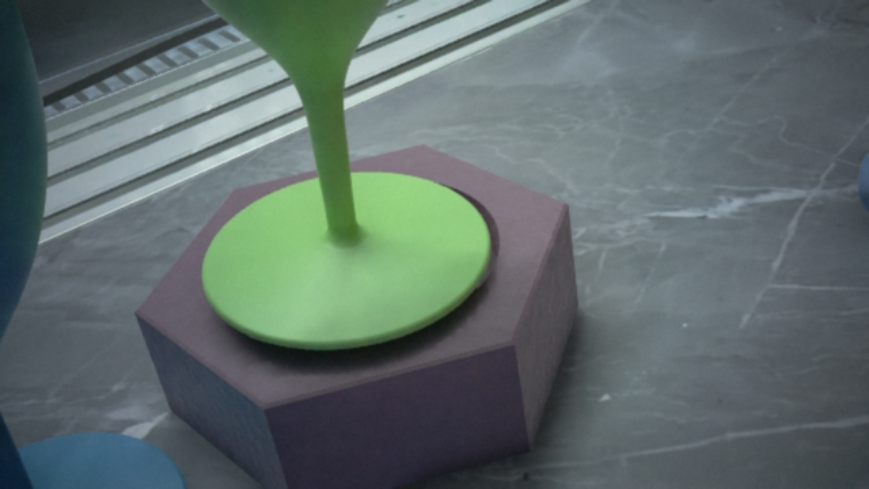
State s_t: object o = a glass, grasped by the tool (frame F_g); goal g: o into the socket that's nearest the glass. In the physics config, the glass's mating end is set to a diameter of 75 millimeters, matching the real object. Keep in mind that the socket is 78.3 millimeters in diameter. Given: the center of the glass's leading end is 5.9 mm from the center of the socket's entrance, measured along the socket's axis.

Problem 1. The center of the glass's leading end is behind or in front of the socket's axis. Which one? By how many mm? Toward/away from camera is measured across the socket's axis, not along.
8.2 mm in front

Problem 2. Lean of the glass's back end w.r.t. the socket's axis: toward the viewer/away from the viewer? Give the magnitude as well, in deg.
2 degrees toward

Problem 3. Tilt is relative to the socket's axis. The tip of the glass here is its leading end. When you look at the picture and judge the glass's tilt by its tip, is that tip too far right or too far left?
The tip is too far left.

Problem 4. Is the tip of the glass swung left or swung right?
It's swung left.

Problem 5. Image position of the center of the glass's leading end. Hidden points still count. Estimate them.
(347, 255)

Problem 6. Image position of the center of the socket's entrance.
(355, 255)

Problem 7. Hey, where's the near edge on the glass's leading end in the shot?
(367, 346)

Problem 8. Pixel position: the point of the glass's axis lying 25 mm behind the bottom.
(334, 174)

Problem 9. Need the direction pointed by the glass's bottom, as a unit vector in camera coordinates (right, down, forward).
[0.08, 0.81, 0.58]

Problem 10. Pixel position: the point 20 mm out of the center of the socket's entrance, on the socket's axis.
(340, 192)

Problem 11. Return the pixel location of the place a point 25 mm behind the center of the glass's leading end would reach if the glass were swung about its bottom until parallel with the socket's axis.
(327, 173)

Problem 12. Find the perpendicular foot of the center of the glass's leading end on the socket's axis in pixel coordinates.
(350, 237)
